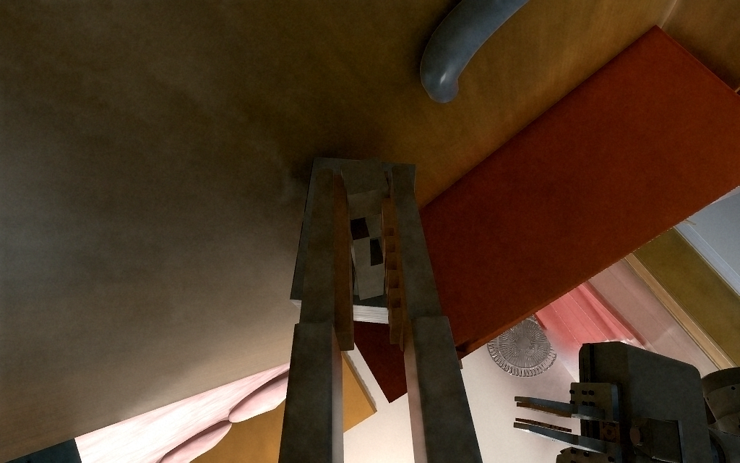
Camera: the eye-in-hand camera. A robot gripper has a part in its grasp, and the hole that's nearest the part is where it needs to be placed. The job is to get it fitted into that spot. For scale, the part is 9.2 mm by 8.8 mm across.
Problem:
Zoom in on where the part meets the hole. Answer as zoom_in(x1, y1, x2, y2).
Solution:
zoom_in(310, 230, 410, 330)
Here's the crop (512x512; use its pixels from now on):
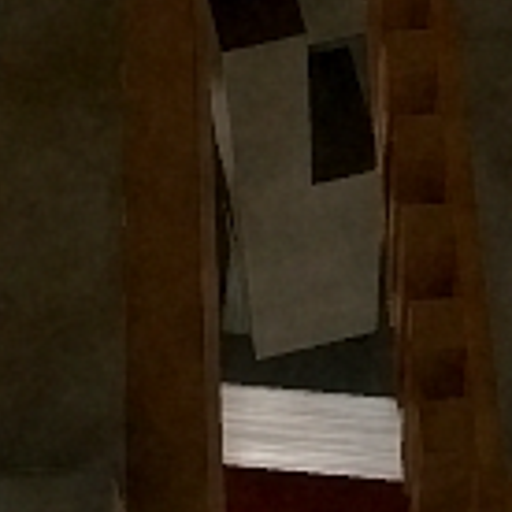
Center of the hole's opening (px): [300, 268]
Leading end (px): [302, 291]
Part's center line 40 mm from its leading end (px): [291, 55]
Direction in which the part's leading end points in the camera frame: [0.01, 0.47, 0.88]
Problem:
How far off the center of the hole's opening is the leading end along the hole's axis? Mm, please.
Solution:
Can't tell exactly when looking along the axis: probably 0 to 15 mm. A look from the side would settle it.
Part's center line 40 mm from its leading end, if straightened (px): [293, 135]
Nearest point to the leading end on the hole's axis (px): [300, 262]
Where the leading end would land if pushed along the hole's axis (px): [303, 296]
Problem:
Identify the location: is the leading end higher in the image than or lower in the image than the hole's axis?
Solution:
Lower
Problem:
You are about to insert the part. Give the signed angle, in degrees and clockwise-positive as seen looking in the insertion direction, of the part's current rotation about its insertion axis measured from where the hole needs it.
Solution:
-19°
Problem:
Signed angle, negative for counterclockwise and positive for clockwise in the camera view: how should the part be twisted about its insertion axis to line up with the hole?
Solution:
19°
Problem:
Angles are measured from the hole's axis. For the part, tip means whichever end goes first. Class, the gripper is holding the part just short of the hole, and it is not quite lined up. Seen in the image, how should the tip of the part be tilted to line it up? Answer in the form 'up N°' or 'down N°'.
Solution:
up 7°
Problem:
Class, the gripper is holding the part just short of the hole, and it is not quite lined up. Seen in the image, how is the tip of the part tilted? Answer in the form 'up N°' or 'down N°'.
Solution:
down 7°
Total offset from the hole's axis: 2 mm
